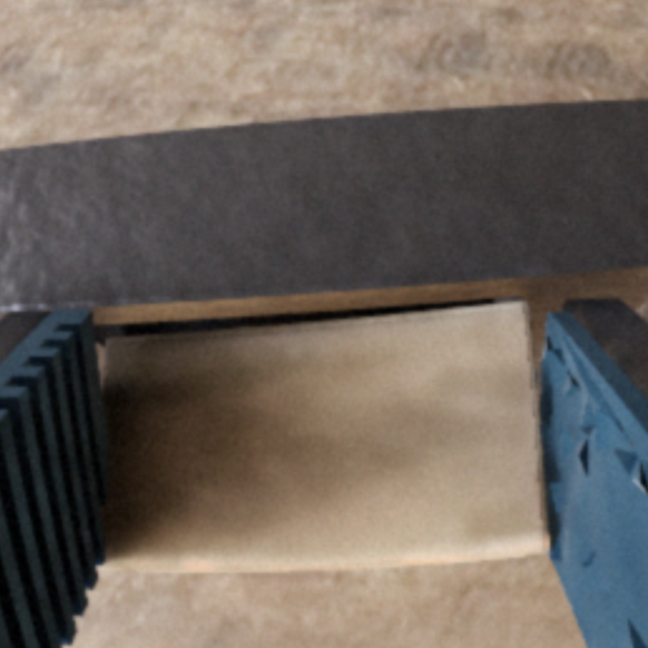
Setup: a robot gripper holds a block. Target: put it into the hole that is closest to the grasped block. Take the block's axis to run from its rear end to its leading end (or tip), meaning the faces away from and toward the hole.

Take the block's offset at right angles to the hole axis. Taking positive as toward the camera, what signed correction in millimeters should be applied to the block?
-2.7 mm
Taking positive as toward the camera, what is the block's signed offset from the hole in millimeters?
+2.7 mm
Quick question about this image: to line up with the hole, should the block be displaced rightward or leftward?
It should be displaced leftward.
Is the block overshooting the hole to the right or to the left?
right
